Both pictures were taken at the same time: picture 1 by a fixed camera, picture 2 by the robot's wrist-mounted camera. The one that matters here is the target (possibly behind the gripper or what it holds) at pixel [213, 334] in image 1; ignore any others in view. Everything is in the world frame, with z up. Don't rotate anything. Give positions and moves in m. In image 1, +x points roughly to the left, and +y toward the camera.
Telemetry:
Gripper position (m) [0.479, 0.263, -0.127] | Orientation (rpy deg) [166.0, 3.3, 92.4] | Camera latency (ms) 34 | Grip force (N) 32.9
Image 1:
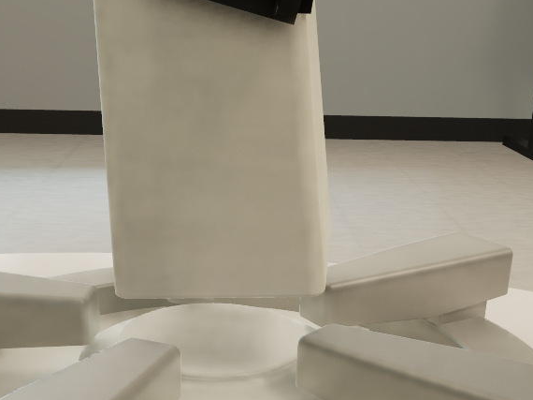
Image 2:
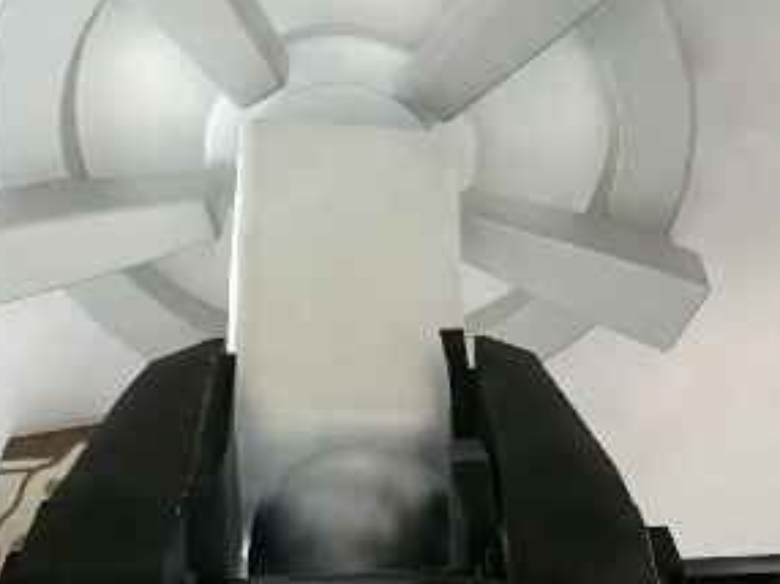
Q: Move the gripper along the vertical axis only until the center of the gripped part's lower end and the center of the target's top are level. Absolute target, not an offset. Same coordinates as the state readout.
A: [0.479, 0.263, -0.142]
